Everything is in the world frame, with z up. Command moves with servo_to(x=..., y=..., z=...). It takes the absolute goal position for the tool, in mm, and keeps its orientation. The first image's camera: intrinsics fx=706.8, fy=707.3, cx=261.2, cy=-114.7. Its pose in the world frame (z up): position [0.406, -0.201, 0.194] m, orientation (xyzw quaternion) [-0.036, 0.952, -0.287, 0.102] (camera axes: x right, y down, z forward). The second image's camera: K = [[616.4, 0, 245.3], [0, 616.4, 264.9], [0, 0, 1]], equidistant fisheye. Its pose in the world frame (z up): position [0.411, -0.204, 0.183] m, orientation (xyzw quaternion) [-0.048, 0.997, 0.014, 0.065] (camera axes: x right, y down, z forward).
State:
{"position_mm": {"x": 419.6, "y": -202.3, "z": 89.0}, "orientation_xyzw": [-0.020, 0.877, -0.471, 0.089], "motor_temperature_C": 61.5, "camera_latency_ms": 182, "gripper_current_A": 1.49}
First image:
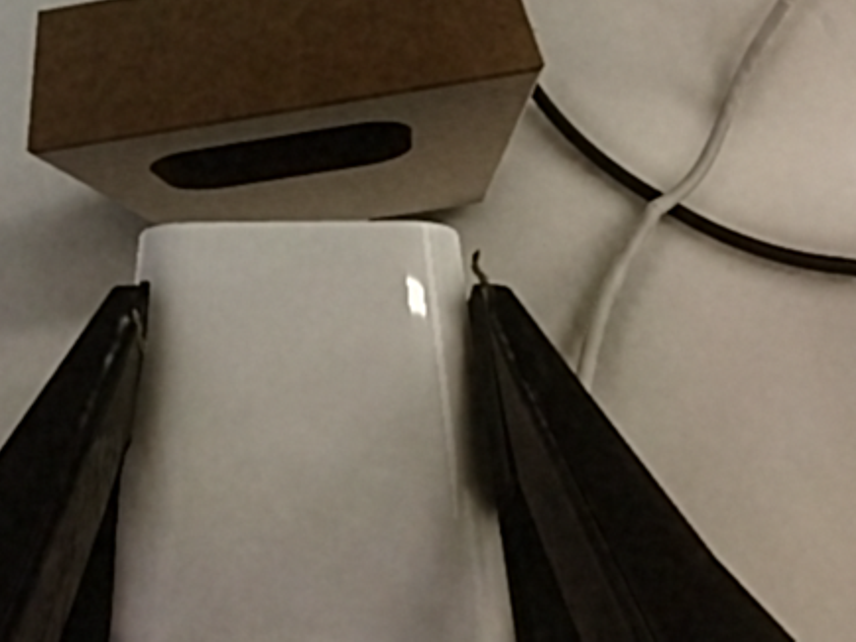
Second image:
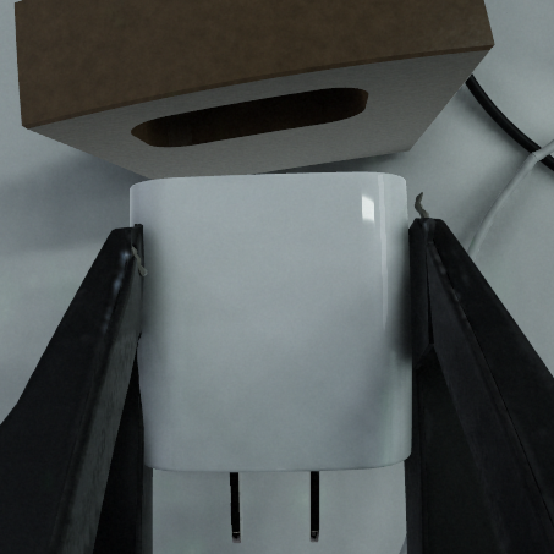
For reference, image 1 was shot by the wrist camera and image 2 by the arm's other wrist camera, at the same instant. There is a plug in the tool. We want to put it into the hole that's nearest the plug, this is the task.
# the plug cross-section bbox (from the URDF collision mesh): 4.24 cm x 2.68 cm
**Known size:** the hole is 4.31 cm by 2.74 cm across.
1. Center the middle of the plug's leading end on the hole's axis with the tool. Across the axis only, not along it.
servo_to(x=421.7, y=-201.8, z=75.6)

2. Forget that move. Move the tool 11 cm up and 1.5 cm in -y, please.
servo_to(x=419.6, y=-217.3, z=199.0)
